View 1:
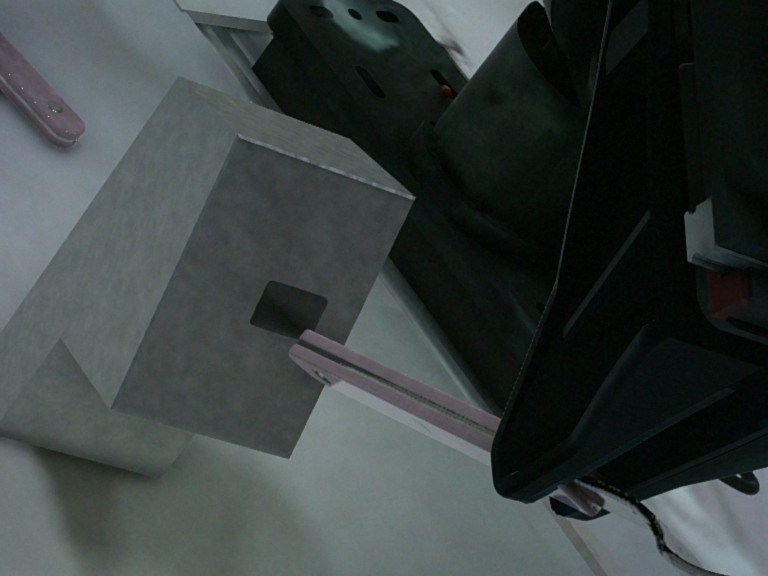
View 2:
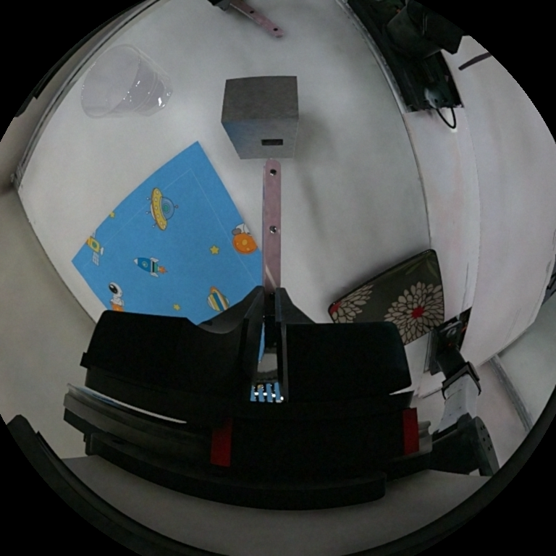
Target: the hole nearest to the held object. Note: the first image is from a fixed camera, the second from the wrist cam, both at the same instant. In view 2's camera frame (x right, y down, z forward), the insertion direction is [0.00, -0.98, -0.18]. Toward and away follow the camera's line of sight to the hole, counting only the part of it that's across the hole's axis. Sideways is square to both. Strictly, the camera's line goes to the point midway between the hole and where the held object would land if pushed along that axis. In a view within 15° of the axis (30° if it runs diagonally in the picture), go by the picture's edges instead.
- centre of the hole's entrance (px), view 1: (289, 311)
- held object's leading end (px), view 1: (307, 352)
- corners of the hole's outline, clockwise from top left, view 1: (269, 278), (329, 298), (308, 343), (247, 324)
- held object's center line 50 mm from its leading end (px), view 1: (413, 404)
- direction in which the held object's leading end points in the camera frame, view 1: [-0.48, -0.20, 0.85]
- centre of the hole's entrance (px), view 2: (272, 142)
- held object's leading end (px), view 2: (272, 161)
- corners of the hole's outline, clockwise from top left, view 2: (260, 139), (283, 139), (283, 145), (261, 145)
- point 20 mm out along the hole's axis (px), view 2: (272, 164)
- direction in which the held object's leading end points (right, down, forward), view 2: [0.00, -1.00, 0.04]
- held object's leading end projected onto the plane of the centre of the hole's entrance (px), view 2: (272, 144)
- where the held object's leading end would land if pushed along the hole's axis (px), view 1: (282, 324)
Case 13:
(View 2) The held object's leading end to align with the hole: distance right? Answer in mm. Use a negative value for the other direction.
0
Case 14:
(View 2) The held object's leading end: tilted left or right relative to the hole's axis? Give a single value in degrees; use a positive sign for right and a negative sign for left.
+0.3
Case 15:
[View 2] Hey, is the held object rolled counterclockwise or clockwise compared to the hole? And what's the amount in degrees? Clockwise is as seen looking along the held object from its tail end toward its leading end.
clockwise, 21.3°
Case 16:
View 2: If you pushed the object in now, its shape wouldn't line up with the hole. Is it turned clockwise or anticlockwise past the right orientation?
It's turned clockwise past it.
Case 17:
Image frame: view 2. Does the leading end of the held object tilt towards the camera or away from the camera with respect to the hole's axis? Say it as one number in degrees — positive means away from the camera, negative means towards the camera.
+12.2
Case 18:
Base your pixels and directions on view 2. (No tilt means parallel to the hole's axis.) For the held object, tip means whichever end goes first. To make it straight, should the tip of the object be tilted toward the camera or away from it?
The tip should be tilted 12.2° toward the camera.
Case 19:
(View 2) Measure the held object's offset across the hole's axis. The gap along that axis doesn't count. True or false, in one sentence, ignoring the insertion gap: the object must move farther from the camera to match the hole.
False, it must not move farther from the camera.
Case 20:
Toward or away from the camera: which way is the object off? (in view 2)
Away from the camera
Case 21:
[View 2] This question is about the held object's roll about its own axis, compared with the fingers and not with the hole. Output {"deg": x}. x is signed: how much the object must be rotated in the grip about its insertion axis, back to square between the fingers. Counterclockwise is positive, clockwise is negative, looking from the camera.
{"deg": 22.5}
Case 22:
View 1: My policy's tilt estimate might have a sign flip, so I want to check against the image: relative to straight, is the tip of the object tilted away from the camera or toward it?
The tip is tilted away from the camera.
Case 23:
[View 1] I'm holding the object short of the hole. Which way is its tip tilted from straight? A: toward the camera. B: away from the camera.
B
